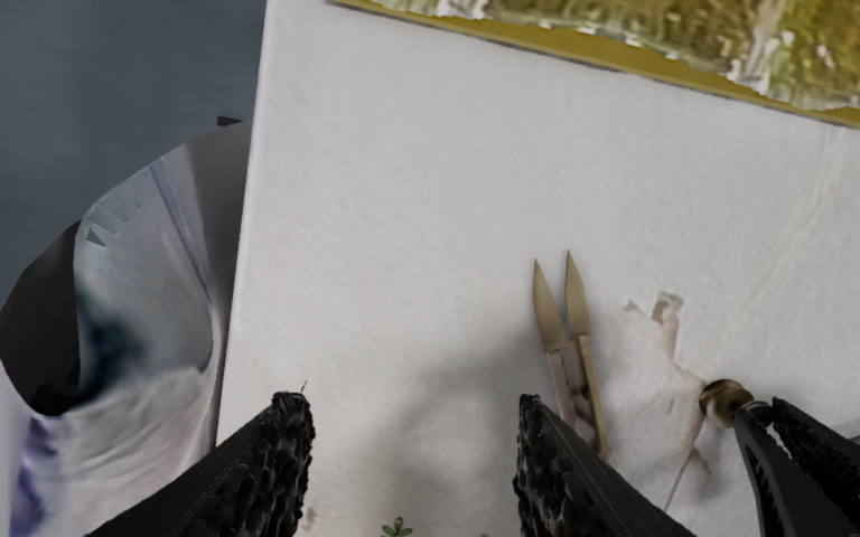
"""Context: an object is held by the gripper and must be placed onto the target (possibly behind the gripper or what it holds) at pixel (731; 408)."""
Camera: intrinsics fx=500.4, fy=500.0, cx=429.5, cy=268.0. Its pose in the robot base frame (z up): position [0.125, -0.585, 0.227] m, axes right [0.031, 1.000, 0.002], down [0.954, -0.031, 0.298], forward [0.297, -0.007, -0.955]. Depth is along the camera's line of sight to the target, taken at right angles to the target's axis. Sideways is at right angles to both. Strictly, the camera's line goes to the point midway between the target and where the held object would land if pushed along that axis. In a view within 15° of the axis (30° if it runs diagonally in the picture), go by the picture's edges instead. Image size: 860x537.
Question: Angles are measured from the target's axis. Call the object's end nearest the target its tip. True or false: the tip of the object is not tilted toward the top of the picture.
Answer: False

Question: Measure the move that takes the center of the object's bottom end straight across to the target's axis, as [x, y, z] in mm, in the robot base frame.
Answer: [-0.1, -7.9, 0.0]

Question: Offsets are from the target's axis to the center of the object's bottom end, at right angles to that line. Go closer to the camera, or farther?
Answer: Closer.

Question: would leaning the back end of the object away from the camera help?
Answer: no

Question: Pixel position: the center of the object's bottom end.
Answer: (752, 413)

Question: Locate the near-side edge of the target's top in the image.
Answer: (716, 394)

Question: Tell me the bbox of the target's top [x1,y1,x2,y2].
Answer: [707, 387, 755, 428]

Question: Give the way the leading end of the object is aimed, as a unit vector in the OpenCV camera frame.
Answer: [-0.05, -0.45, 0.89]

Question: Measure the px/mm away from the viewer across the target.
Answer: 1.7

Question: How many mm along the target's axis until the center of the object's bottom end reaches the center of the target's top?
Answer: 5 mm

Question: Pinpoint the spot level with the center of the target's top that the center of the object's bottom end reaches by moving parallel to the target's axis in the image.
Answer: (747, 407)

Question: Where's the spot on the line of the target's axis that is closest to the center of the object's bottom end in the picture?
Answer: (736, 413)
